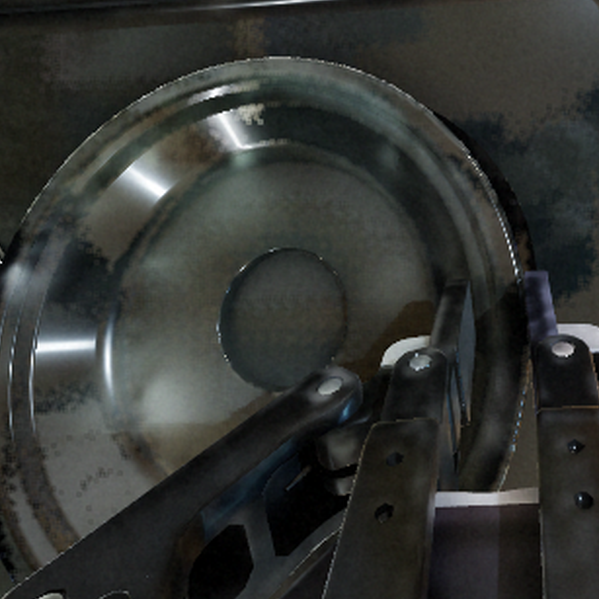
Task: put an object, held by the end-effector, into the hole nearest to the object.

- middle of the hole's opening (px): (336, 286)
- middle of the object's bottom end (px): (288, 316)
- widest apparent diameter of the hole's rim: 404 px
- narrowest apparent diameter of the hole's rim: 397 px
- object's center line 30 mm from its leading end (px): (245, 321)
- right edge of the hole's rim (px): (537, 284)
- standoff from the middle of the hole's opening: 1.75 cm
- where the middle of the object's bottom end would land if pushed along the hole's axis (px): (303, 300)
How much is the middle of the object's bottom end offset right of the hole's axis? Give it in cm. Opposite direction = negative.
-1.39
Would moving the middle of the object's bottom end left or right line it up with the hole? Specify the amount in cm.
right, 1.39 cm
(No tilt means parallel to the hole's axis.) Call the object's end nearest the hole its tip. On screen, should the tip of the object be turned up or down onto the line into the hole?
up
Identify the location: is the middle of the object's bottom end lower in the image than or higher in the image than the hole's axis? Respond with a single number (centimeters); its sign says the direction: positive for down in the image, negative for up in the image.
0.59
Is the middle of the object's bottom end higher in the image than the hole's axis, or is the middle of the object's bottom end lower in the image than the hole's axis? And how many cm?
lower, 0.59 cm
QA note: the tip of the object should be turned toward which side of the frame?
Left
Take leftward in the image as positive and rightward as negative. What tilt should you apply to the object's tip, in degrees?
7°
